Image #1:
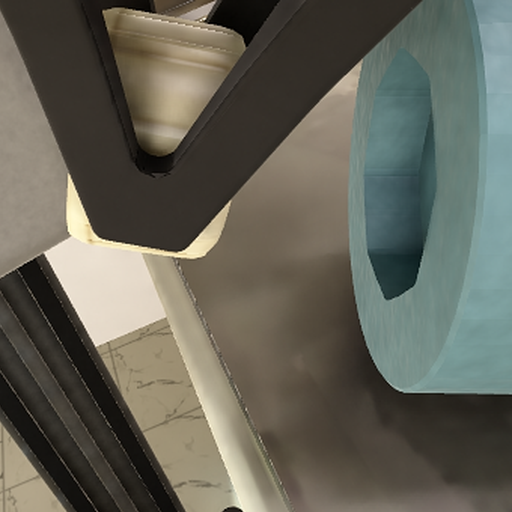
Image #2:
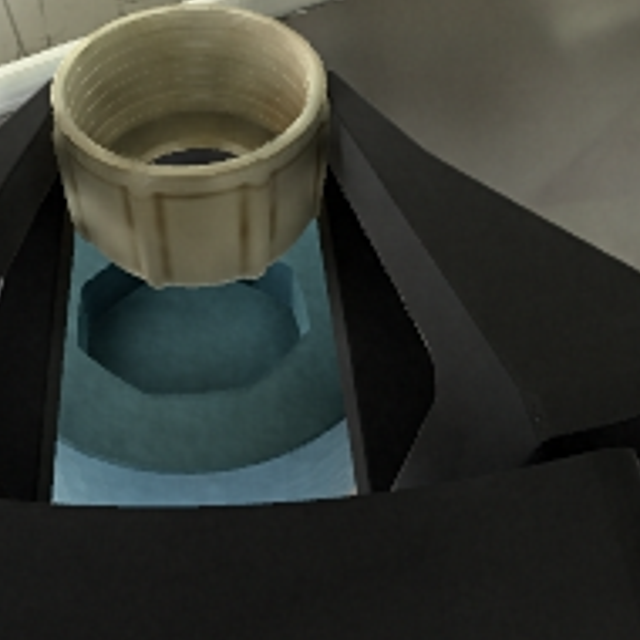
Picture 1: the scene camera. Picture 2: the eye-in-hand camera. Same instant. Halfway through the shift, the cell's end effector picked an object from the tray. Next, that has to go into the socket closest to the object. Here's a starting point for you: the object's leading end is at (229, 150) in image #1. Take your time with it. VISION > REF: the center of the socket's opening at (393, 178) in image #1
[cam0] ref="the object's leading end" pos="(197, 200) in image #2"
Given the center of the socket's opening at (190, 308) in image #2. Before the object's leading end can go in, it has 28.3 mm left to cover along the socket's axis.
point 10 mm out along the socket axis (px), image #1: (334, 178)
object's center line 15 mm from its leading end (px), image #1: (143, 136)
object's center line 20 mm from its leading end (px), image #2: (189, 104)
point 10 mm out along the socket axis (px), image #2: (187, 268)
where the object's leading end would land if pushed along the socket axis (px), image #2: (205, 323)
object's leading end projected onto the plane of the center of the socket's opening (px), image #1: (394, 150)
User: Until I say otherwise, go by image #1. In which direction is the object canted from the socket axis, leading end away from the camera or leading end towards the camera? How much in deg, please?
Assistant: away, 5 degrees
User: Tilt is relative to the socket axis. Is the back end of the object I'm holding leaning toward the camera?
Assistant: Yes.
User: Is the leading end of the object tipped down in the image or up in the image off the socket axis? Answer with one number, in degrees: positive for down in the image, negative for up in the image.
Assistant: 9
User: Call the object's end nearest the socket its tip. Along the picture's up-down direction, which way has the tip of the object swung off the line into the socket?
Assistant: Downward
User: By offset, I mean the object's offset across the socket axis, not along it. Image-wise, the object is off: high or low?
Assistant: High
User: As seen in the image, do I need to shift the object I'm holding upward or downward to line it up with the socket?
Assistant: downward
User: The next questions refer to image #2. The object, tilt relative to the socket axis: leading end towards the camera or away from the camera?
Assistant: away
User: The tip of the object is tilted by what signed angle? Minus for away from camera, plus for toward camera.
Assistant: -11°
